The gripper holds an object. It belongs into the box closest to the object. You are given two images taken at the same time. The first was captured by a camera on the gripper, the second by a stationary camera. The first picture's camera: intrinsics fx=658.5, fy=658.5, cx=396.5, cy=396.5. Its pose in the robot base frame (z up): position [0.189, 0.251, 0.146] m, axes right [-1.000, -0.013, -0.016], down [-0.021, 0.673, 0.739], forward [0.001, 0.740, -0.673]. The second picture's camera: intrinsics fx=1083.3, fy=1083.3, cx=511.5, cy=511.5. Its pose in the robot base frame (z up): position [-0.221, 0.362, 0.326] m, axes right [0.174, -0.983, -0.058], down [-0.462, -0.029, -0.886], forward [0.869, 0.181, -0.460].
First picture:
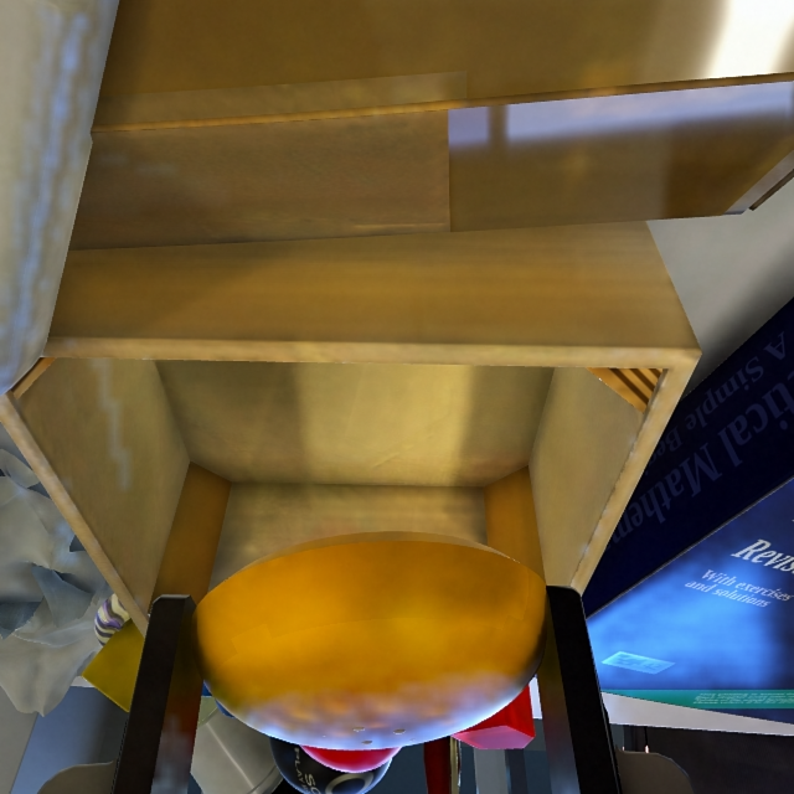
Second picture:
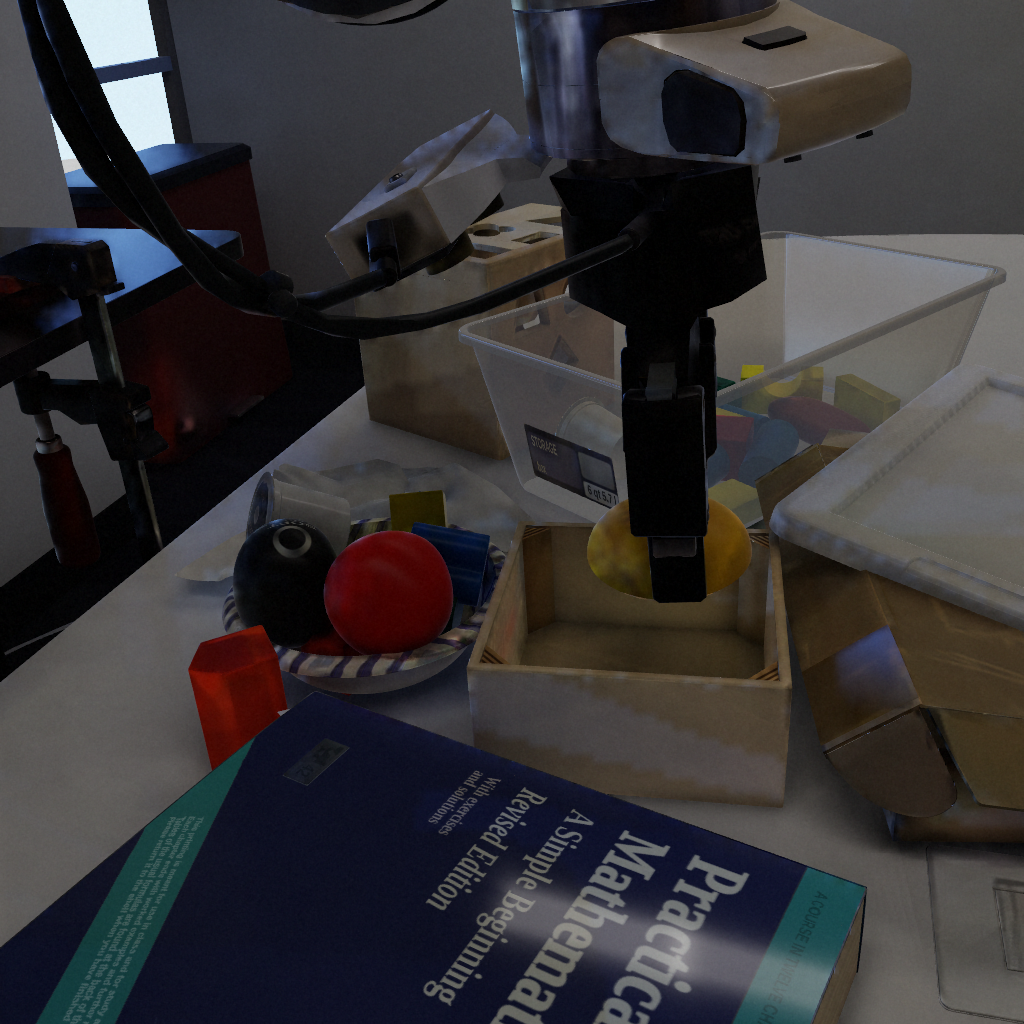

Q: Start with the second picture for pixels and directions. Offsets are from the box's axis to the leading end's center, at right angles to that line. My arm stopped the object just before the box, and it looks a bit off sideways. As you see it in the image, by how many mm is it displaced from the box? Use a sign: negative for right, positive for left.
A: -14 mm
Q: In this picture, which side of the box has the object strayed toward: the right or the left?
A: It has strayed toward the right.
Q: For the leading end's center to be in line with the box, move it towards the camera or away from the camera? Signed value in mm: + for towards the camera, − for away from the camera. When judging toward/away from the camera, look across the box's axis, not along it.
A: -10
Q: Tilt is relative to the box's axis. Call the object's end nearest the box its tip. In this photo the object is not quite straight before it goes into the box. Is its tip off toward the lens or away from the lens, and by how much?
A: Away from the lens, 5.2°
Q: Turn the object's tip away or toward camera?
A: toward
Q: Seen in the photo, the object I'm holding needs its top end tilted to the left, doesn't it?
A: No
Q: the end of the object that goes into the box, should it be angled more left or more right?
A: left
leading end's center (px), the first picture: (373, 608)
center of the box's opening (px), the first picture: (340, 539)
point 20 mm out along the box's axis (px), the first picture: (334, 617)
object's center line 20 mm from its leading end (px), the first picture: (379, 712)
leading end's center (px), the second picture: (668, 557)
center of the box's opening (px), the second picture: (636, 592)
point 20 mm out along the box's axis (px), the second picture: (636, 554)
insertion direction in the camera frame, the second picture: [0.06, 0.89, 0.46]
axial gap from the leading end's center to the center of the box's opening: 24 mm
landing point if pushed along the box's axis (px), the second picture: (668, 605)
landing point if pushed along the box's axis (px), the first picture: (377, 507)
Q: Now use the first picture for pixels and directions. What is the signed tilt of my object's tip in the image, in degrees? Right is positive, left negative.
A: -5.4°
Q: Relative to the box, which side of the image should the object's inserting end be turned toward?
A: Right
